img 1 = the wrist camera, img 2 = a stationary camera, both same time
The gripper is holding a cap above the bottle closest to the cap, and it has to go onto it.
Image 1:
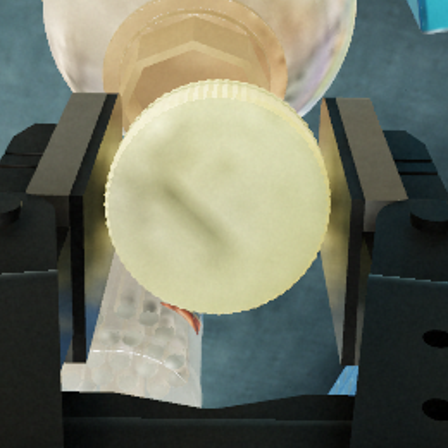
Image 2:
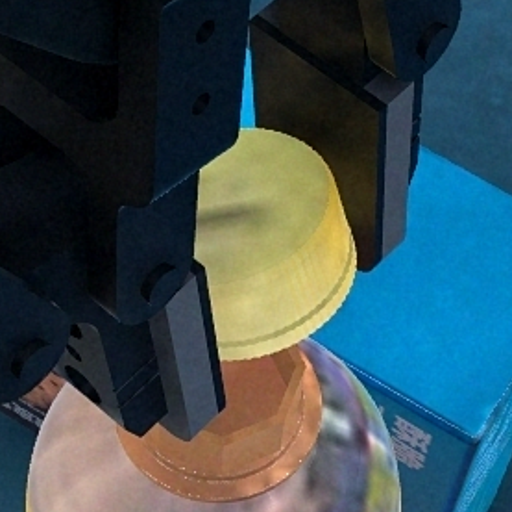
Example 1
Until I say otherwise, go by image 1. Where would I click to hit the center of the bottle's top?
(193, 112)
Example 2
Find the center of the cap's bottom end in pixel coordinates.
(219, 184)
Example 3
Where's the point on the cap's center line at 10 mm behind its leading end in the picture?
(219, 200)
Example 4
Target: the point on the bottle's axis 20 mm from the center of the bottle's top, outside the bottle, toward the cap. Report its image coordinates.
(191, 176)
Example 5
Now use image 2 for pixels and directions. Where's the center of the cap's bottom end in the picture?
(246, 274)
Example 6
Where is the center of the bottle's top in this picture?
(220, 367)
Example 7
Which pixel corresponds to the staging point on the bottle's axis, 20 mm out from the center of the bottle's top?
(225, 299)
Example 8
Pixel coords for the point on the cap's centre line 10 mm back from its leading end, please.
(229, 223)
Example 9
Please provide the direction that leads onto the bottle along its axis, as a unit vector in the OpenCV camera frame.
[-0.10, 0.45, 0.89]
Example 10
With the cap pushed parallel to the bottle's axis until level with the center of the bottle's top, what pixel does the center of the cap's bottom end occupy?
(239, 350)
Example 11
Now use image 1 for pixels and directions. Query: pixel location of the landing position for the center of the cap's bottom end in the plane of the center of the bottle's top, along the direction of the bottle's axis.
(218, 112)
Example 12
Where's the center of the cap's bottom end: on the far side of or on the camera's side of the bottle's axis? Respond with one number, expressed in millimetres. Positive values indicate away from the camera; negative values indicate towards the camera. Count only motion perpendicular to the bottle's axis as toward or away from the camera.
0.1
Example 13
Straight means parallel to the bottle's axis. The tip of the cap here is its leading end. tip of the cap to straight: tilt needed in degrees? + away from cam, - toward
-20°
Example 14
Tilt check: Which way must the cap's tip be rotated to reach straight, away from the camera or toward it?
The tip must be rotated 20° toward the camera.
